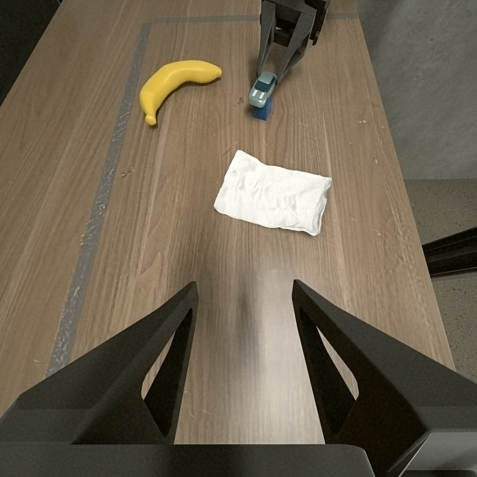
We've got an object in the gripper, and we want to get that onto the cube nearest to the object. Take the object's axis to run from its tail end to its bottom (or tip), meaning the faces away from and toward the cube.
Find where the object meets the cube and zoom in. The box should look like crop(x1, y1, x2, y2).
crop(200, 40, 300, 140)
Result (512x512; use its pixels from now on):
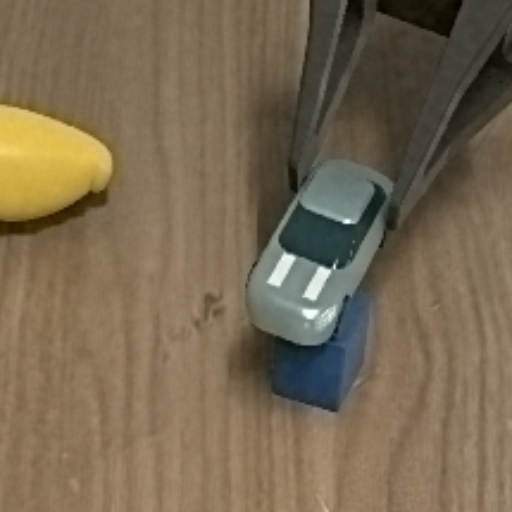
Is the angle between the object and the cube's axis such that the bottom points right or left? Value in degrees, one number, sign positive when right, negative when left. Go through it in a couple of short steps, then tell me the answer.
Bottom at [318, 271]
20 mm back along its center line: [329, 207]
If it were straight, that would be at [323, 205]
The difference has a component of 6.2 px right
At about 3.21 px/mm, that's 6.2 / 3.21 = 1.9 mm
Its tail end leans asin(1.9 / 20) = 5° that way, so its bottom points left
=> -5
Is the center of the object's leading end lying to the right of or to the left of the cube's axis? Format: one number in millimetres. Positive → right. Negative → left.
-2.8
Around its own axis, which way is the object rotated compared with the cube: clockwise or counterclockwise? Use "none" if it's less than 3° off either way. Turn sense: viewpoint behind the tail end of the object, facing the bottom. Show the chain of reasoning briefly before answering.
Across its bottom, its midline runs from [273, 254] to [363, 288]
Matched to the cube, that would run from [273, 254] to [363, 288]
So it's rolled about 0°
=> none
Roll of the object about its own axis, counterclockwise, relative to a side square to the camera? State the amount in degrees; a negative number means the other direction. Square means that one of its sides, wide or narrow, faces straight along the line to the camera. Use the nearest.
-14
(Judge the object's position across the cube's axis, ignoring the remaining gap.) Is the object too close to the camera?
No.
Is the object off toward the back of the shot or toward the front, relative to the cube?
Toward the back
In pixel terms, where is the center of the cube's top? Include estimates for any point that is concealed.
[323, 309]
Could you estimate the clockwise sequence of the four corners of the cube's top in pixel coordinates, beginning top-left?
[301, 273], [374, 293], [346, 346], [272, 325]
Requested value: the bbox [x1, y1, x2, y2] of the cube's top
[272, 273, 374, 346]
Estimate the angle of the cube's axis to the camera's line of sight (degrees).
54°
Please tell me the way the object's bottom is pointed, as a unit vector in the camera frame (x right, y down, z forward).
[-0.06, 0.28, 0.96]
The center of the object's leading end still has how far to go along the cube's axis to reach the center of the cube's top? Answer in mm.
3.5 mm
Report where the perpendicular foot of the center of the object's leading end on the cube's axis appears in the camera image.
[324, 298]
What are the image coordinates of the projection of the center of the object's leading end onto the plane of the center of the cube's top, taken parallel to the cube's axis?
[317, 282]
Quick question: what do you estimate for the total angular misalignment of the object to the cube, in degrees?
6°
